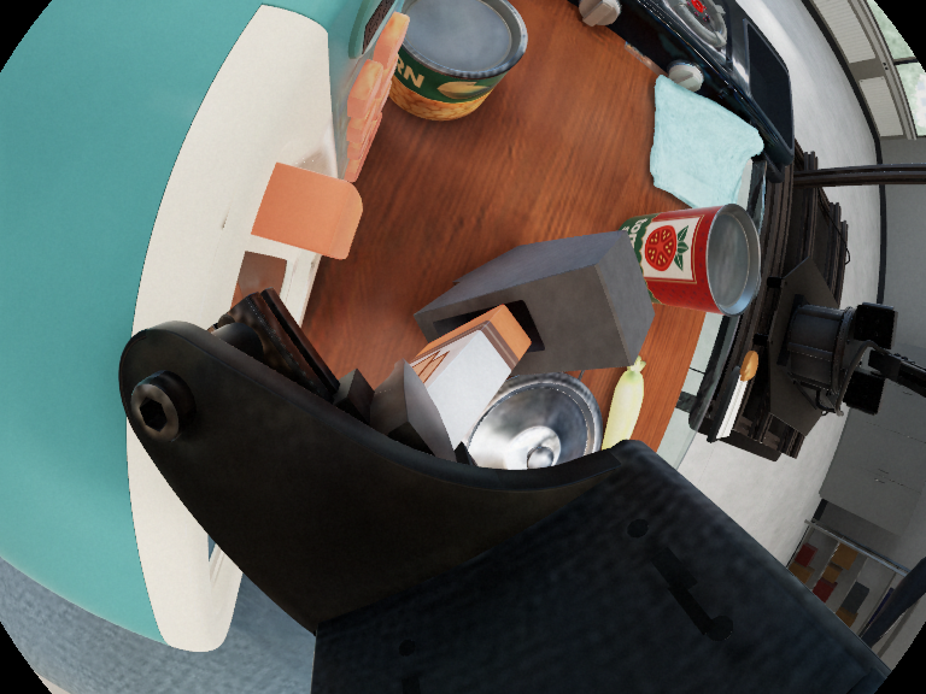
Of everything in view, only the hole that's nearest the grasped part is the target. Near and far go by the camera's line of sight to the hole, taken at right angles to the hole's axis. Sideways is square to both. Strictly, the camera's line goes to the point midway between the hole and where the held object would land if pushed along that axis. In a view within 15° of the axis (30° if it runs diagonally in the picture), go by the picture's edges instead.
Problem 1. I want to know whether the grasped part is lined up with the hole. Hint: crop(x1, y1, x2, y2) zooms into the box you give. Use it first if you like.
crop(410, 260, 630, 480)
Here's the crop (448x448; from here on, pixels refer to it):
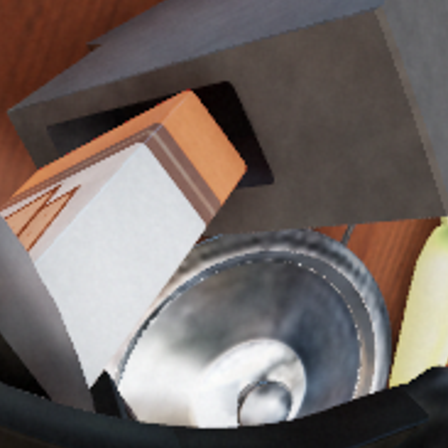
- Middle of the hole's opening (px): x=149, y=152
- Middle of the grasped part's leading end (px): x=134, y=166
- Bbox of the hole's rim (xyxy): [44, 79, 276, 207]
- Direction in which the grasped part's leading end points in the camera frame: [0.52, -0.57, 0.64]
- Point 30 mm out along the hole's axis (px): x=52, y=240
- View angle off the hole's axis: 47.9°
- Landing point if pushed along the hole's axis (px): x=148, y=154
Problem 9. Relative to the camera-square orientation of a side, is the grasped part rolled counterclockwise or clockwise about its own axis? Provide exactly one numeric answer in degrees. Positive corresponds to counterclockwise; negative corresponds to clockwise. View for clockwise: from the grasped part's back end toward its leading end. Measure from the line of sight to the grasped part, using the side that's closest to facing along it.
-16.2
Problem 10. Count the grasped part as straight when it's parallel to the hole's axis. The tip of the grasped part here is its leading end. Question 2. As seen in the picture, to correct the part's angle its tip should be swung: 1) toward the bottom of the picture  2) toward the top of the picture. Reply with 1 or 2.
1
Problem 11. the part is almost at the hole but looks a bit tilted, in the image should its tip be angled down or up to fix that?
its tip should be angled down.
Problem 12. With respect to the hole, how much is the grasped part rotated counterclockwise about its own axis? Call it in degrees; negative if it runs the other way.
+10.7
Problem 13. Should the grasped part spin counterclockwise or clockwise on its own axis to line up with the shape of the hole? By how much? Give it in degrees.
10.7° clockwise
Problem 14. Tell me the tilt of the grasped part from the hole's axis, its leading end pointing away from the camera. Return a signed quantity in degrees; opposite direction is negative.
+1.2
